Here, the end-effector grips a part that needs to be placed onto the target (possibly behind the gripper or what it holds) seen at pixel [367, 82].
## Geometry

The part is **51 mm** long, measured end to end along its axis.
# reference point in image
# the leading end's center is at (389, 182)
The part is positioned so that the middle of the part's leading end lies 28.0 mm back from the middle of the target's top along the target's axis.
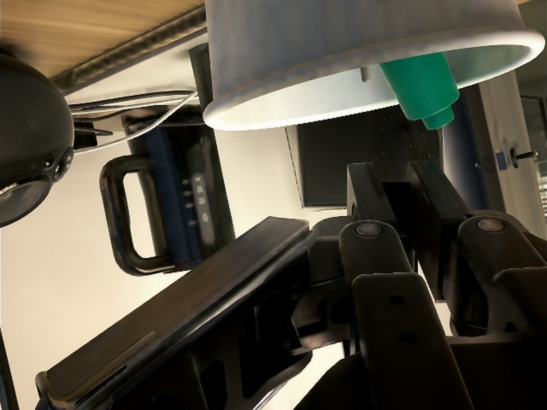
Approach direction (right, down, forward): [-0.21, -0.98, -0.02]
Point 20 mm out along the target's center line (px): (382, 153)
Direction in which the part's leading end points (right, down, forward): [-0.04, -1.00, -0.05]
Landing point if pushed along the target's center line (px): (368, 80)
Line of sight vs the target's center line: 82.0 deg
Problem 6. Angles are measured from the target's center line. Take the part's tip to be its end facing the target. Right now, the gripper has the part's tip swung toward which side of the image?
Right
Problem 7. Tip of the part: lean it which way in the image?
Left
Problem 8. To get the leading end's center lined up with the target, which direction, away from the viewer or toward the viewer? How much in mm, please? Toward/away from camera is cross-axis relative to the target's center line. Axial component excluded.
Away, 3 mm
